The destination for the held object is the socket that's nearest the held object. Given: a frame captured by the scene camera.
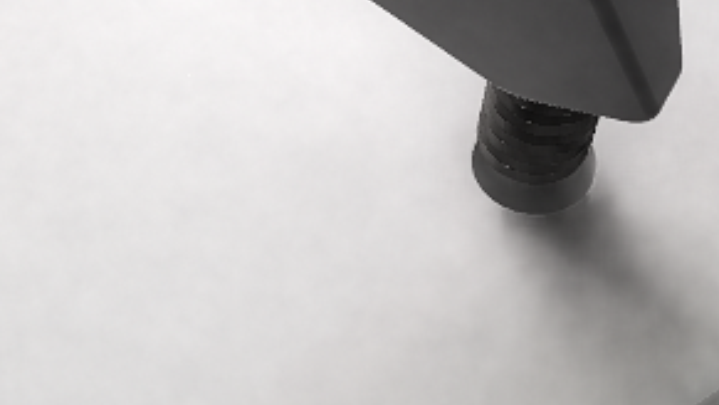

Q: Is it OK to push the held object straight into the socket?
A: No. Tilt the held object's upper end 6° to the left and 5° further from the camera, pivoting on its lower end. Then guide it straight in.
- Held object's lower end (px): (532, 138)
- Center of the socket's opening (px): (534, 161)
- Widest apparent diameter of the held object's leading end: 114 px
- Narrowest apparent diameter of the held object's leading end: 96 px
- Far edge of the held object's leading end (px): (537, 90)
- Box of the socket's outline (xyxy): [473, 112, 596, 211]
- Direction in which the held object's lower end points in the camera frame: [-0.12, 0.58, 0.81]
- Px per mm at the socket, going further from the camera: 11.0
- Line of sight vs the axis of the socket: 37°
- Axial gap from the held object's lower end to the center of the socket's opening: 2.8 mm
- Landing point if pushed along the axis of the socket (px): (531, 161)
